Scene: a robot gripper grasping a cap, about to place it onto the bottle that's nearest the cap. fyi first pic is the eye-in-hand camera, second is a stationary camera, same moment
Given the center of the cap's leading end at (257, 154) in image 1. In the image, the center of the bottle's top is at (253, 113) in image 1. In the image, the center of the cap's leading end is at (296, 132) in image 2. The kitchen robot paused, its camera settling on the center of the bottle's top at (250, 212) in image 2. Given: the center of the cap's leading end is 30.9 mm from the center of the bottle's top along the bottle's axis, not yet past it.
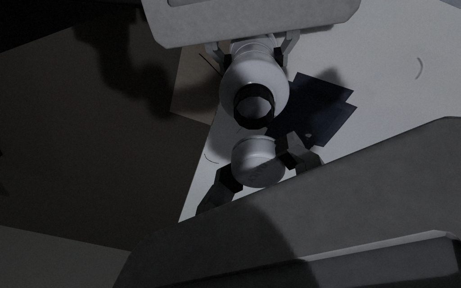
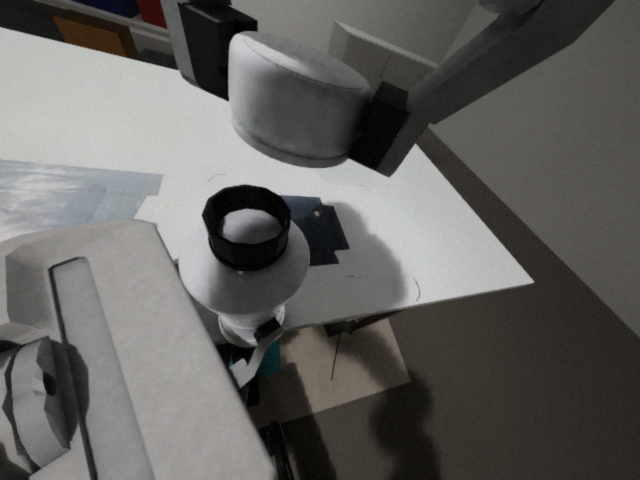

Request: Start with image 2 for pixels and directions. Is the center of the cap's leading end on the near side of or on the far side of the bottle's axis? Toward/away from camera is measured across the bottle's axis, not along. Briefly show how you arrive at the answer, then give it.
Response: Image 2: leading end at (296, 132), bottle at (250, 212)
Image 1: leading end at (257, 154), bottle at (253, 113)
Let g be the gap along the axis, d the offset away from image 2's camera, and s the offset to the right in image 2
s ≈ 14.1 mm
In image 2 it looks 27.5 mm out along the axis: 0.67 g + 0.74 d - 0.09 s = 27.5
In image 1 it looks 2.3 mm across the axis (right is positive): 0.86 d - 0.51 s = 2.3
Solving: g = 30.7 mm, d = 11.0 mm
Answer: far side

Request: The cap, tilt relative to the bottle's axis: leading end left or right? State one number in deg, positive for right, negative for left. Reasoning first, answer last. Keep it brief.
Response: Leading end at (296, 132)
10 mm back along its center line: (302, 98)
If it were straight, that would be at (301, 98)
The difference has a component of 0.2 px right
At about 3.43 px/mm, that's 0.2 / 3.43 = 0.1 mm
Its tail end leans asin(0.1 / 10) = 1° that way, so its leading end points left
Answer: -1

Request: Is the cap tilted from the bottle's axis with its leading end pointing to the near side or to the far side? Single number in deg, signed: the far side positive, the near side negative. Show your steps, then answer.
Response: If it were straight, the cap would be seen about 65° from end-on
It's seen about 65° from end-on
Its tail end leans 65 - 65 = 0°
Answer: 0

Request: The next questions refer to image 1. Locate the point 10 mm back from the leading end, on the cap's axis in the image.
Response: (257, 164)

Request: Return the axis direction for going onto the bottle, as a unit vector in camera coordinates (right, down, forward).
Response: [0.07, -0.66, 0.75]

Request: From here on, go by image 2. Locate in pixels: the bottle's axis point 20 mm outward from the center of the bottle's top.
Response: (248, 171)

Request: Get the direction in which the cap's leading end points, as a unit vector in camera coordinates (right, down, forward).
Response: [-0.28, 0.57, 0.78]

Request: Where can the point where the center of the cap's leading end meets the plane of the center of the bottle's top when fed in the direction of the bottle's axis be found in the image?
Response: (284, 198)

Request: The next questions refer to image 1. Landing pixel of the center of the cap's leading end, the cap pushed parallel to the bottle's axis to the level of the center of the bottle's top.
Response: (256, 130)

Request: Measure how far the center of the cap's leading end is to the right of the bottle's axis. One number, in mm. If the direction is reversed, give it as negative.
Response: 2.1

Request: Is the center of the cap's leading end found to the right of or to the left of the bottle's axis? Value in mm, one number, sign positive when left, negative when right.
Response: -2.1

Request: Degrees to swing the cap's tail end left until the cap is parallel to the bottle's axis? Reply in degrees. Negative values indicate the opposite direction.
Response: 0
